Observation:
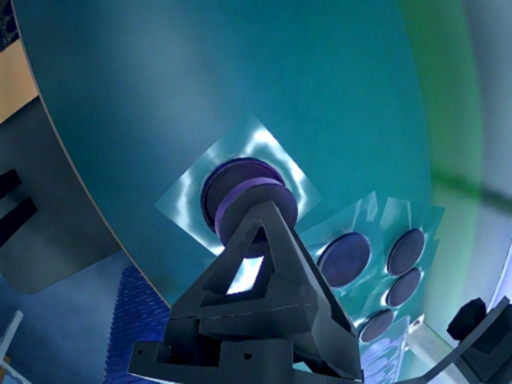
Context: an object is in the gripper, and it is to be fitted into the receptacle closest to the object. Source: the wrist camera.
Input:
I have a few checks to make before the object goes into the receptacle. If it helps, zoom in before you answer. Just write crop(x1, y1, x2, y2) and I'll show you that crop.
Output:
crop(150, 100, 320, 270)
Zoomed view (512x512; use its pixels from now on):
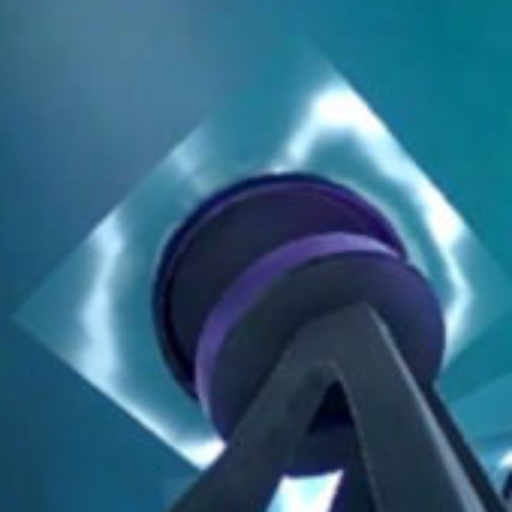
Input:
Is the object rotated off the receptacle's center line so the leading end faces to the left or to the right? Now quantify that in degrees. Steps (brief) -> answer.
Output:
Leading end at (313, 347)
10 mm back along its center line: (332, 369)
If it were straight, that would be at (326, 366)
The difference has a component of 6.6 px to the right
At about 4.62 px/mm, that's 6.6 / 4.62 = 1.4 mm
Its back end leans asin(1.4 / 10) = 8° that way, so its leading end points to the left
=> left, 8 deg
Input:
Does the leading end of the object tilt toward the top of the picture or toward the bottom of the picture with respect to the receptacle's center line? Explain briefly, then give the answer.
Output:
Leading end at (313, 347)
10 mm back along its center line: (332, 369)
If it were straight, that would be at (326, 366)
The difference has a component of 4.1 px toward the bottom of the picture
At about 4.28 px/mm, that's 4.1 / 4.28 = 1.0 mm
Its back end leans asin(1.0 / 10) = 6° that way, so its leading end points toward the top of the picture
=> up
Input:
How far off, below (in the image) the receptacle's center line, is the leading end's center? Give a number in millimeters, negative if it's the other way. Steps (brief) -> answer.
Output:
Leading end at (313, 347), receptacle at (290, 312)
Gap along the axis ≈ 11.3 mm
Pushed straight in, it lands at (299, 327)
Its miss has a component of 16.5 px toward the bottom of the picture
Scale that way ≈ 3.99 px/mm
Offset = 16.5 / 3.99 = 4.1 mm
=> 4.1
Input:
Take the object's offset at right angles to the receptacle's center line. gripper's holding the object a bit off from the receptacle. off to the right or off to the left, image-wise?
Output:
to the right
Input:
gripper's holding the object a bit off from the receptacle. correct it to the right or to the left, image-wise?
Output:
to the left
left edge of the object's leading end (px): (194, 371)
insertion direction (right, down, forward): [-0.28, -0.32, 0.90]
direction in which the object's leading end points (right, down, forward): [-0.42, -0.40, 0.82]
